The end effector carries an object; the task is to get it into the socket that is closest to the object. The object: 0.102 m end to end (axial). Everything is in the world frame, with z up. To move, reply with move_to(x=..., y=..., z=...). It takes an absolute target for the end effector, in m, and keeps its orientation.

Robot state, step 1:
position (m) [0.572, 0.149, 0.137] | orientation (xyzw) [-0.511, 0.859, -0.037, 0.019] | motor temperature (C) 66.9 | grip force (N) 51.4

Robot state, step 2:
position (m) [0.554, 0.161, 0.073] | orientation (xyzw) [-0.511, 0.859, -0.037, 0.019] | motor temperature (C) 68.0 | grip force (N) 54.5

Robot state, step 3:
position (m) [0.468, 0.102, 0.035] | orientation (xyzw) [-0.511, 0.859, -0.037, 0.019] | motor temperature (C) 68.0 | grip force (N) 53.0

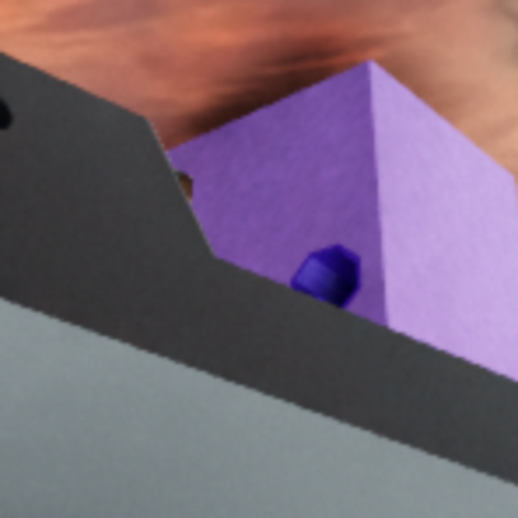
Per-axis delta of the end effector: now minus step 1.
[-0.104, -0.047, -0.102]
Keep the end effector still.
move_to(x=0.468, y=0.102, z=0.035)
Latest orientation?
[-0.511, 0.859, -0.037, 0.019]
